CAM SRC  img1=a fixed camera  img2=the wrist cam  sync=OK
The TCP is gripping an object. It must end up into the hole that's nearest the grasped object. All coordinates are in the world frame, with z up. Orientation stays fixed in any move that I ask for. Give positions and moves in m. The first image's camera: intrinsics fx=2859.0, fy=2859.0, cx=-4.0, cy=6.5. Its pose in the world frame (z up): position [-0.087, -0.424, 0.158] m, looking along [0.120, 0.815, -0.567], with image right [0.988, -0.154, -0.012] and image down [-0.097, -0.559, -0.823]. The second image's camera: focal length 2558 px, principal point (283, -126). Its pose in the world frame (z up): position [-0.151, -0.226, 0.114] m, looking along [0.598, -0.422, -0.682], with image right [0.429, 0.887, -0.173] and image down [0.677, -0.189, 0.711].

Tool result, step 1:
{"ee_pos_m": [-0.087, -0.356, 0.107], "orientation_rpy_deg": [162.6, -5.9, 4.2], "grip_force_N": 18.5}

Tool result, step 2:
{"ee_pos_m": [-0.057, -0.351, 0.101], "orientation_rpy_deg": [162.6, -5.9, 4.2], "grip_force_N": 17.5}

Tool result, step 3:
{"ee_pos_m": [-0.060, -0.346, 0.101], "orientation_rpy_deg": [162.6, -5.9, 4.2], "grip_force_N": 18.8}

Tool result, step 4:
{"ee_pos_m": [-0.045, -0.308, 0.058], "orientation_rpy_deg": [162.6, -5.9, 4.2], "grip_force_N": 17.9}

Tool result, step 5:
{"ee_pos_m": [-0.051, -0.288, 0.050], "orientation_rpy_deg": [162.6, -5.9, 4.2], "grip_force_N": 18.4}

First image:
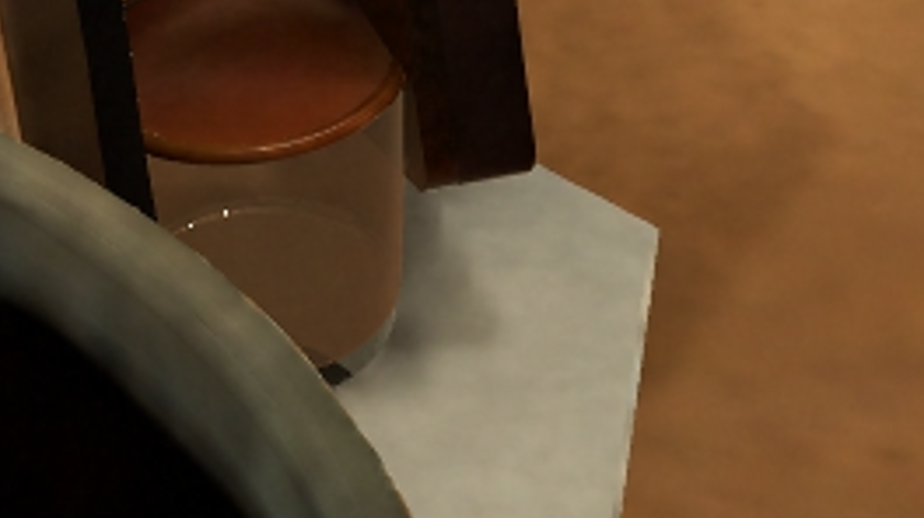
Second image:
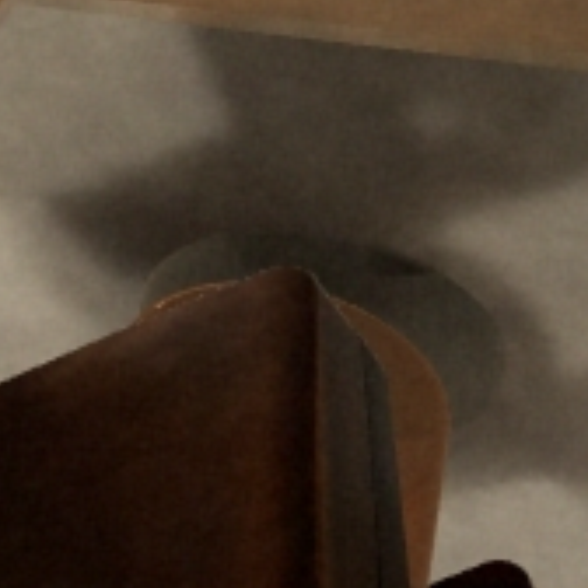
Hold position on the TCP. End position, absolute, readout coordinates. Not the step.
[-0.051, -0.288, 0.050]

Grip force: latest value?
18.4 N

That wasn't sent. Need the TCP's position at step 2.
[-0.057, -0.351, 0.101]
